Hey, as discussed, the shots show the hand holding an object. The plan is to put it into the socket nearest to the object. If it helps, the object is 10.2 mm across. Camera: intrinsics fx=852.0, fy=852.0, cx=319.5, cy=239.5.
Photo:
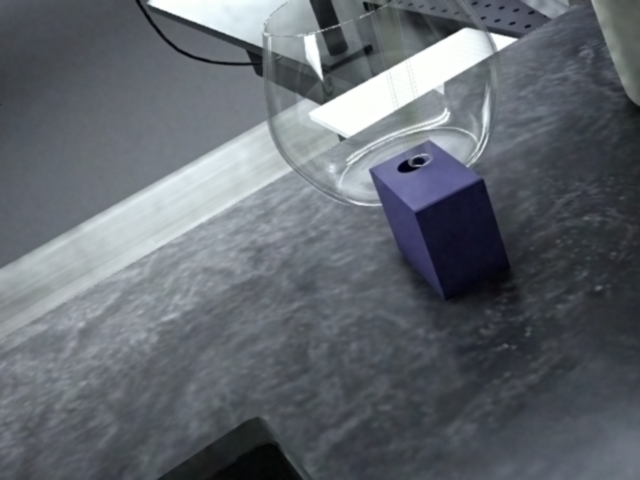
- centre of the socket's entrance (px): (411, 165)
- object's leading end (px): (420, 160)
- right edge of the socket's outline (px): (424, 160)
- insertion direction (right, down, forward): [0.35, 0.81, 0.48]
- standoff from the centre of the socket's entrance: 1.4 mm
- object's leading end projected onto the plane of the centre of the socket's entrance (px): (421, 163)
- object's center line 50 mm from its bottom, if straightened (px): (383, 51)
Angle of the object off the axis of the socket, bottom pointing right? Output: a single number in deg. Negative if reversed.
-4
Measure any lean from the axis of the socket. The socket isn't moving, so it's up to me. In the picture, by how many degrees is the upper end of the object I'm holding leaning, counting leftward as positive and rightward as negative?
-4°
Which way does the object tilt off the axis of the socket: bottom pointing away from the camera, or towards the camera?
away
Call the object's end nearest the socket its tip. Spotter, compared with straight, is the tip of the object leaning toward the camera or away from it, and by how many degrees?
Away from the camera, 3°
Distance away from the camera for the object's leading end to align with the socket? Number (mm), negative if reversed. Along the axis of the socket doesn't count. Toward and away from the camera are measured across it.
+2.2
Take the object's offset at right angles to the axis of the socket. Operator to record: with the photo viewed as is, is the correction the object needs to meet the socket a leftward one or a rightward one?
Leftward
